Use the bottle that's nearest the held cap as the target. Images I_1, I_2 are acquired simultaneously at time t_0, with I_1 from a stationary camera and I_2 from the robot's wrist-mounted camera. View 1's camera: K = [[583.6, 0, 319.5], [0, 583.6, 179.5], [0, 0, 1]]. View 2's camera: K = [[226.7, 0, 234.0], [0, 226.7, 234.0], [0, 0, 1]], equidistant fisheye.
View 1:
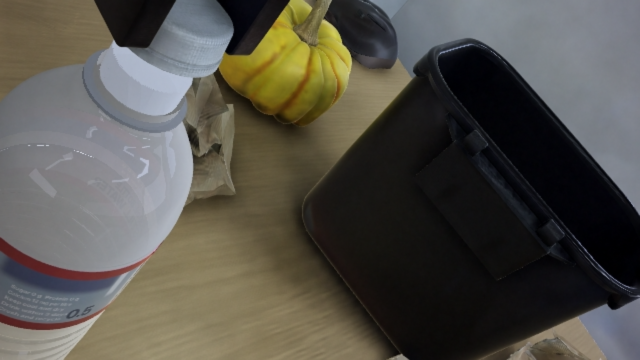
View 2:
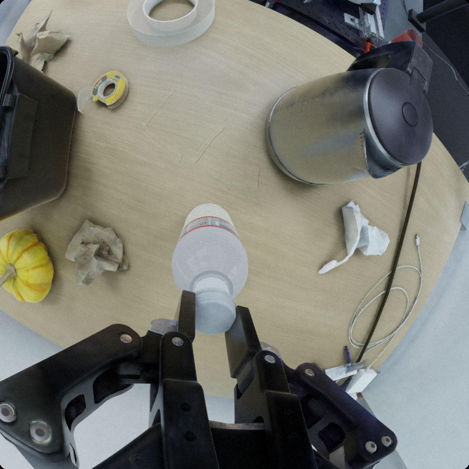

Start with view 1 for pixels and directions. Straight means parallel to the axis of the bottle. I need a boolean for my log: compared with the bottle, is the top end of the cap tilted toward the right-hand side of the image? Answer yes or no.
no
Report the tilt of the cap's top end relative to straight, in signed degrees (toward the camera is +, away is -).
-5°
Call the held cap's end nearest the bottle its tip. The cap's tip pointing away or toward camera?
toward
